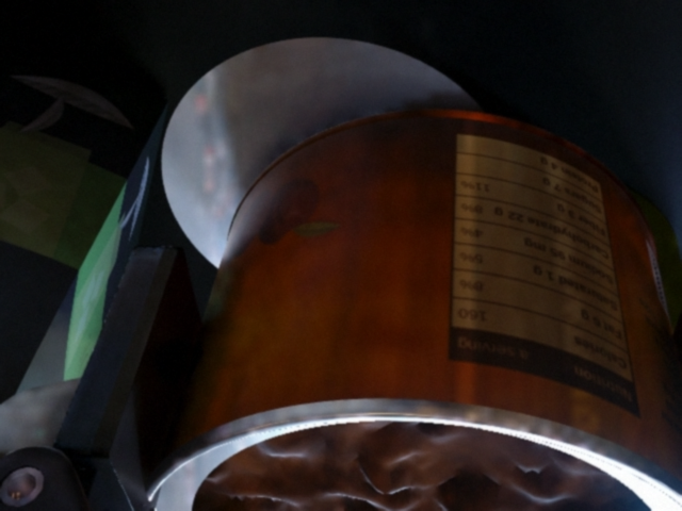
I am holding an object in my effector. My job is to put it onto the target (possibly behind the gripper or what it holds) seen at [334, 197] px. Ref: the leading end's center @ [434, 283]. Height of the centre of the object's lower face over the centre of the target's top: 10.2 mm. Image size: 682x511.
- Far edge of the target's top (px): [326, 315]
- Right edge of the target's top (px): [512, 219]
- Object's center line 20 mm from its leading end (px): [430, 362]
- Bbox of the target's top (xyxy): [161, 38, 514, 316]
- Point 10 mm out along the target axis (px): [327, 230]
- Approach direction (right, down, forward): [0.13, -0.69, 0.72]
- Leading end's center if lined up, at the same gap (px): [327, 231]
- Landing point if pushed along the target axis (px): [436, 249]
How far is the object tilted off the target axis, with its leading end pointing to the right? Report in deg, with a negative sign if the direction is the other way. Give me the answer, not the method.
-1
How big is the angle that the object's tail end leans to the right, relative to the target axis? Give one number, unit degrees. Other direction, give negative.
1
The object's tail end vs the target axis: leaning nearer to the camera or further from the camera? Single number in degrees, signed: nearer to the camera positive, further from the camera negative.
-1
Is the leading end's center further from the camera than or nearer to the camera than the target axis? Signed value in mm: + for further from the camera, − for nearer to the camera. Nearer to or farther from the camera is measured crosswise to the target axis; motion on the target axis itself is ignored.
10.6
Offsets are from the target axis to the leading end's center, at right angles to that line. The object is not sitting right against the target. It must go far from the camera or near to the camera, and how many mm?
Near to the camera, by 10.6 mm.
